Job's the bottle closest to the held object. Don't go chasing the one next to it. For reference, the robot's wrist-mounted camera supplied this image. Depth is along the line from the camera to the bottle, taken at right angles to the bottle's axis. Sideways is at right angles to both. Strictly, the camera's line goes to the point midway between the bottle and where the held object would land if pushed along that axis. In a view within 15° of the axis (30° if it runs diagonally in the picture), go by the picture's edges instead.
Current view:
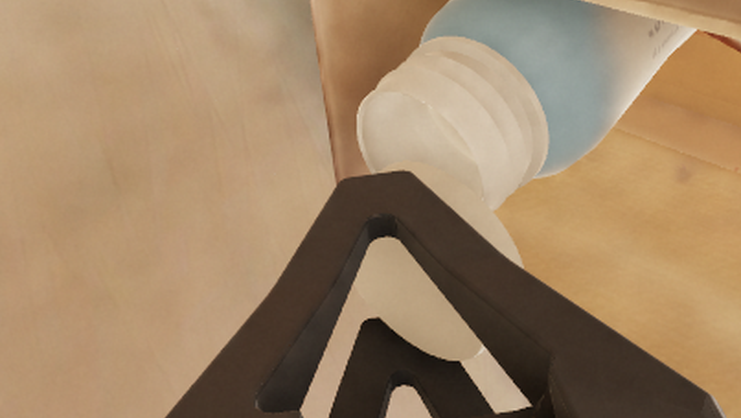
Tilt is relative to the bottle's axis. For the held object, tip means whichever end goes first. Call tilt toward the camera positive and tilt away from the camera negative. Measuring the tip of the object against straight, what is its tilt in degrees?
+2°
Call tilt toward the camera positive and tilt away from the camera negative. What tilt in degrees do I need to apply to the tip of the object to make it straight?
-2°
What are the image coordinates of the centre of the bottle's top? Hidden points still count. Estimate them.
(416, 162)
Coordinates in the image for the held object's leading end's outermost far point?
(408, 270)
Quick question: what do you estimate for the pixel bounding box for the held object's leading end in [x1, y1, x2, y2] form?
[373, 160, 526, 319]
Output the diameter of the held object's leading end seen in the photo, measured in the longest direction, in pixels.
196
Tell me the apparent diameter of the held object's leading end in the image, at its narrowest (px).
102
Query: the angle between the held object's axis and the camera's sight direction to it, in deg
58
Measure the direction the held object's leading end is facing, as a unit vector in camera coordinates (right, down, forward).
[0.66, -0.49, 0.57]
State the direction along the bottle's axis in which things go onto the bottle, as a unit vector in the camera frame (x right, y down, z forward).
[0.64, -0.49, 0.59]
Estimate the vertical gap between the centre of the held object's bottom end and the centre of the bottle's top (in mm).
2.2
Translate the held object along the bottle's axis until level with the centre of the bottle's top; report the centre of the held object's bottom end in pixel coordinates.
(450, 236)
